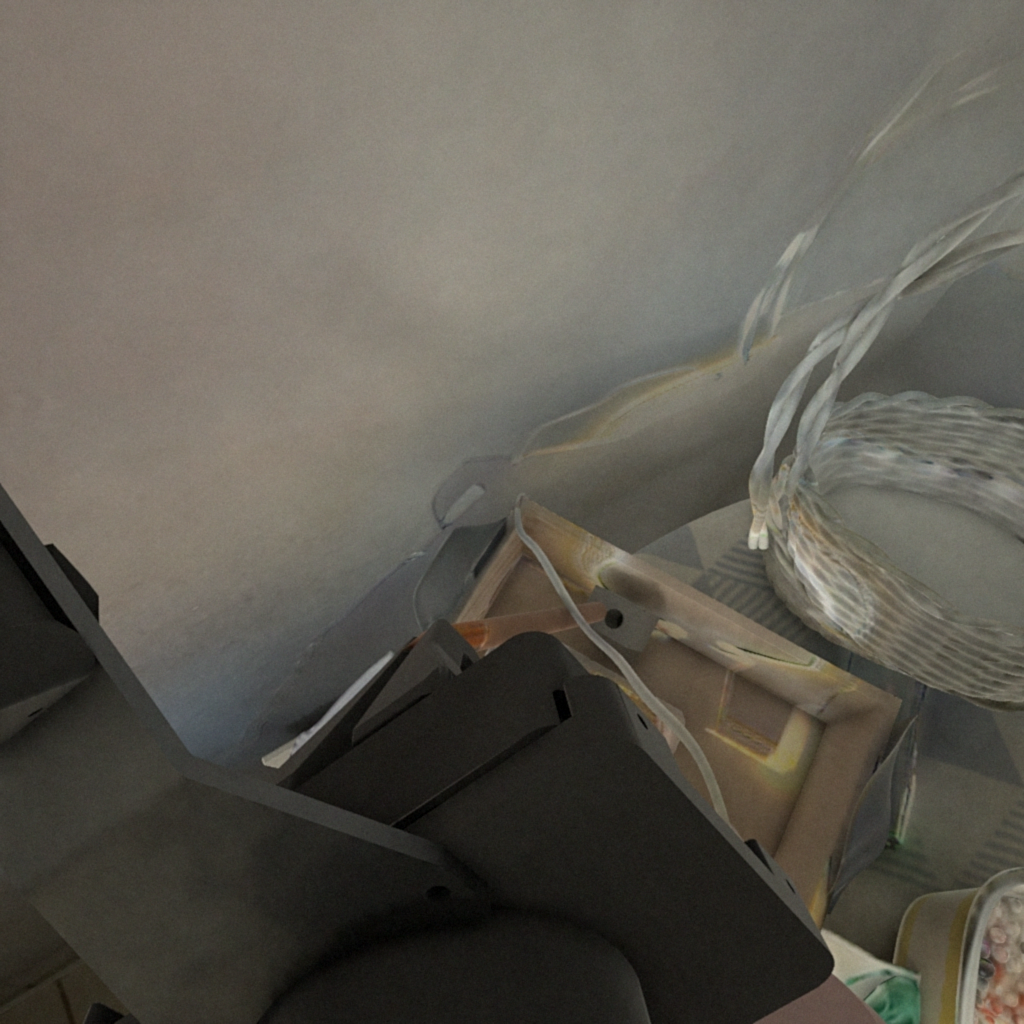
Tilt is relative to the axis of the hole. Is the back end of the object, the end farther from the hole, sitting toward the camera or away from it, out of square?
Toward the camera
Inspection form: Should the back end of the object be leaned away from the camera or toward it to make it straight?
The back end should be leaned 10° away from the camera.
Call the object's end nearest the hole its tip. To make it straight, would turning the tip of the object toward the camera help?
Yes
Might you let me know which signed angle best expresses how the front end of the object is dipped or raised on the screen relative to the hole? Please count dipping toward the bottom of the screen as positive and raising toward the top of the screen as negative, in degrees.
-8°
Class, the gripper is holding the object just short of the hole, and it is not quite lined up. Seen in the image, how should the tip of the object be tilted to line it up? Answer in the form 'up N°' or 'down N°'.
down 8°
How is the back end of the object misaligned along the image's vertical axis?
Tilted down
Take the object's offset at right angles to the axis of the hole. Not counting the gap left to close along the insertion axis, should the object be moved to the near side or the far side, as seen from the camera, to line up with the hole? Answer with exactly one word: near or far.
far
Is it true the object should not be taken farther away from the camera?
No
